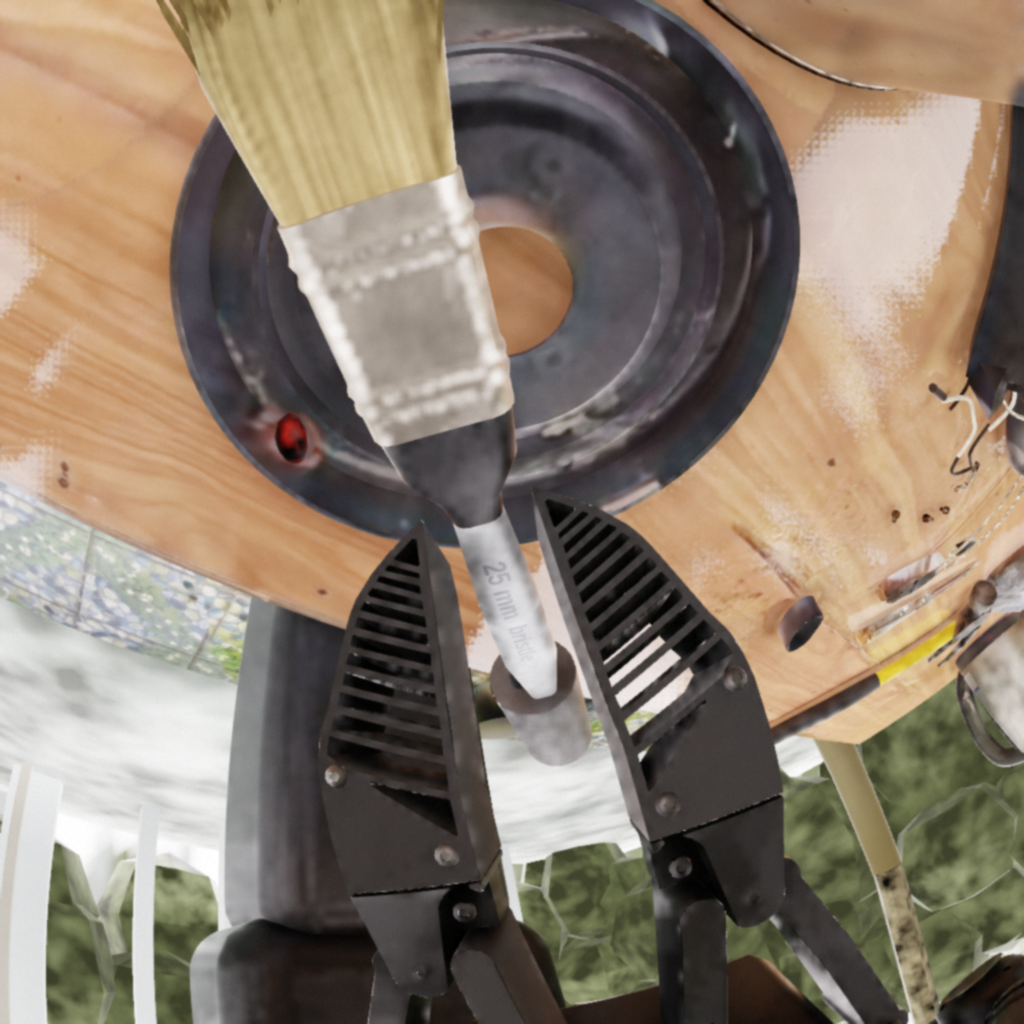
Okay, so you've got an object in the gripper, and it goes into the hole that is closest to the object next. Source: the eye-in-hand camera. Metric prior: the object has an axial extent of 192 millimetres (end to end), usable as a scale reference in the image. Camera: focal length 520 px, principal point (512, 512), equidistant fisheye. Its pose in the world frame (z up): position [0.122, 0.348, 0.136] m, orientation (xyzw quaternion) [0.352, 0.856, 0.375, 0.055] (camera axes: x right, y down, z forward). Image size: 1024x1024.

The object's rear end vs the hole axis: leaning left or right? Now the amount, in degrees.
1° right
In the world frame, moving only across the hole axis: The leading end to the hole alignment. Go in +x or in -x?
+x
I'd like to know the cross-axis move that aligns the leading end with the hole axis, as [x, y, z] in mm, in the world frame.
[2.4, -1.3, -8.0]
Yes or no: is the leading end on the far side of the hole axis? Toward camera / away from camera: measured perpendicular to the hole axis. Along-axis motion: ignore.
No
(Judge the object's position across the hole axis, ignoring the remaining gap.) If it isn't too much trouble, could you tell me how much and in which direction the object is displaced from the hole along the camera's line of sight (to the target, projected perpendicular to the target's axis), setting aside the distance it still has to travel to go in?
8.4 mm toward the camera
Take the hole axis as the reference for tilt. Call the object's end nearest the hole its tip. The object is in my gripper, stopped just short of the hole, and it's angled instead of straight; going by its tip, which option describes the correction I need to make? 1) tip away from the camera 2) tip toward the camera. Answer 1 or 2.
2
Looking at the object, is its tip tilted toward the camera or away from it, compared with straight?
away
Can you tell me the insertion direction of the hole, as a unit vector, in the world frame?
[0.47, 0.88, 0.00]
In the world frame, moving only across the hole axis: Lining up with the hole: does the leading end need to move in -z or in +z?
-z
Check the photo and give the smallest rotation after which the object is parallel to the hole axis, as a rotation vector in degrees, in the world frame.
[5, -3, 1]
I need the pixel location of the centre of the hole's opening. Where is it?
(532, 674)
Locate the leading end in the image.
(542, 688)
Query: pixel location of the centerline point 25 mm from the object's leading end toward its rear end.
(532, 660)
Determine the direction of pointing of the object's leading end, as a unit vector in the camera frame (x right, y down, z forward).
[0.17, 0.62, 0.76]
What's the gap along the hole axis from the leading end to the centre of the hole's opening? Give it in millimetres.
3.4 mm
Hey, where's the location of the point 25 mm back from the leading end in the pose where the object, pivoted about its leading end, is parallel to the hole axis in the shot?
(528, 654)
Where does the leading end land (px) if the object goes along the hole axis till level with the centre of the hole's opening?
(544, 692)
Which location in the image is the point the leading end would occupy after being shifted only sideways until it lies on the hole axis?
(530, 670)
